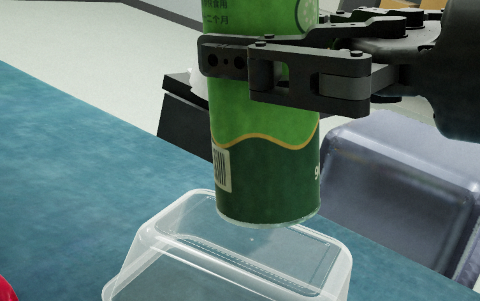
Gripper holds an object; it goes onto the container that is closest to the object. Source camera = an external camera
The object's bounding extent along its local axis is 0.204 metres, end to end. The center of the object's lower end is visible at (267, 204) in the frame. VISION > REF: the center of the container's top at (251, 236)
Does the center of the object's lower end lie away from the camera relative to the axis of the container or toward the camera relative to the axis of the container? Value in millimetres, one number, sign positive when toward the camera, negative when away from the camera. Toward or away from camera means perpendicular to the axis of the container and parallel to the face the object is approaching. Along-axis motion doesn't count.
-15
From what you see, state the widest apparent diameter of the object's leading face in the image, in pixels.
105
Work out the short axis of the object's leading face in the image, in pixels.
46
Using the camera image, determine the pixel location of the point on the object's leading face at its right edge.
(320, 205)
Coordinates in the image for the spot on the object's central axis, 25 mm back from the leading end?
(266, 167)
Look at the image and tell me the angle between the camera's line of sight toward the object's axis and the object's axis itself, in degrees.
64
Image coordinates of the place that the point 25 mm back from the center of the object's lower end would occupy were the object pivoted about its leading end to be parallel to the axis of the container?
(278, 168)
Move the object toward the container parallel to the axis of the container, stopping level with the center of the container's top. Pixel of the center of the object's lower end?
(261, 227)
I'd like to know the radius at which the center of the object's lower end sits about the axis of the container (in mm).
16
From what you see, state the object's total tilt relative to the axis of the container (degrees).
16
